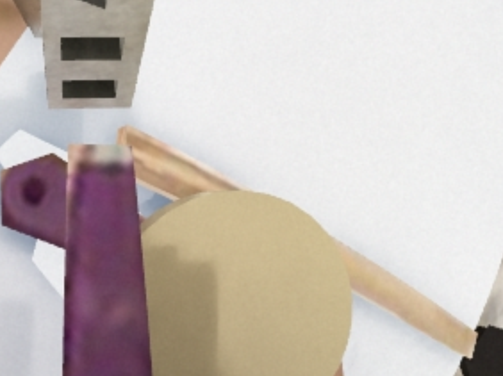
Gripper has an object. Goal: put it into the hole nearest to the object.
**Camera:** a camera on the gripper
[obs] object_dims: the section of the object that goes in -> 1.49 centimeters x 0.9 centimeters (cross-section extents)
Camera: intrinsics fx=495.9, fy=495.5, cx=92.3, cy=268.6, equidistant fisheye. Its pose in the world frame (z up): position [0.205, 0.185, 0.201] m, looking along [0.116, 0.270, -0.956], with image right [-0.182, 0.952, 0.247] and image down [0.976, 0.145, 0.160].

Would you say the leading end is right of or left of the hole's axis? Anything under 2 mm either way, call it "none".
none
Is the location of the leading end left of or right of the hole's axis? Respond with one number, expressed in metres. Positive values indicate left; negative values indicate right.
-0.0005
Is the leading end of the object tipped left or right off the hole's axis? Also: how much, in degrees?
right, 1.1°
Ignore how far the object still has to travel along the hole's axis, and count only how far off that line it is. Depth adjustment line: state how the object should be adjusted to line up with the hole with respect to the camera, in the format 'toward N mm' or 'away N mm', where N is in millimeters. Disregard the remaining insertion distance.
away 2.1 mm
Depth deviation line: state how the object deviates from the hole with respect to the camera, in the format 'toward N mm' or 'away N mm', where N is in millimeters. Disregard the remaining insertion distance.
toward 2.1 mm
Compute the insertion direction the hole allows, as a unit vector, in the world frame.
[-0.92, -0.13, -0.36]
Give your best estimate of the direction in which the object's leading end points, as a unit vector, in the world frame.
[-0.91, -0.09, -0.41]
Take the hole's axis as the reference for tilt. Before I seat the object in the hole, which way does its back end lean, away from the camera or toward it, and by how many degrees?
Toward the camera, by 3.6 degrees.
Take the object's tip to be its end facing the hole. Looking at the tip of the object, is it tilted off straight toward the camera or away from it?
Away
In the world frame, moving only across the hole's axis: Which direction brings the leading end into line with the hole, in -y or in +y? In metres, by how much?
+y, 0.0002 m
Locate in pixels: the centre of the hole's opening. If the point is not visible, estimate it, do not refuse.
[92, 48]
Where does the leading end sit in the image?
[100, 152]
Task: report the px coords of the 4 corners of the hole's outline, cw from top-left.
[60, 37], [125, 37], [121, 59], [61, 60]
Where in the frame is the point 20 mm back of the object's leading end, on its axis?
[102, 236]
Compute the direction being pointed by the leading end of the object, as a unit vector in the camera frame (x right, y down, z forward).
[-0.02, -0.96, 0.26]
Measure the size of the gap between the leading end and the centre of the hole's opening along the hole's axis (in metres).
0.0309 m
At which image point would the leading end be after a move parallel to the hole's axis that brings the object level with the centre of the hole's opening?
[93, 43]
